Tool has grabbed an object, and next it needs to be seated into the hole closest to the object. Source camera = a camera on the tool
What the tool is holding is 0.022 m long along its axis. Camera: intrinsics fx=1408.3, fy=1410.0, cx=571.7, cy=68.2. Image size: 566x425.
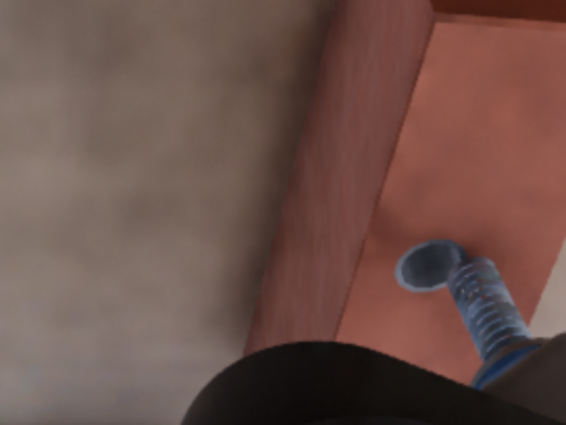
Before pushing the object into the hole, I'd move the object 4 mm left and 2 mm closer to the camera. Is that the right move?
No. Tilt the object's rear end 4.4° left and 6.5° farther from the camera, pivoting on its leading end. Then make that move, and slide it straight in.
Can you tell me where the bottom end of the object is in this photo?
[471, 277]
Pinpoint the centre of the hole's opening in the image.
[430, 266]
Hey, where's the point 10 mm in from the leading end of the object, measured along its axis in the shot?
[501, 337]
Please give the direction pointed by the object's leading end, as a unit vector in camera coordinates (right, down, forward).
[-0.36, -0.50, 0.79]
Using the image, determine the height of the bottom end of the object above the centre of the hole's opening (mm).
2 mm
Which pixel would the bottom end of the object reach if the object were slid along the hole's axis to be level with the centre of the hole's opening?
[466, 263]
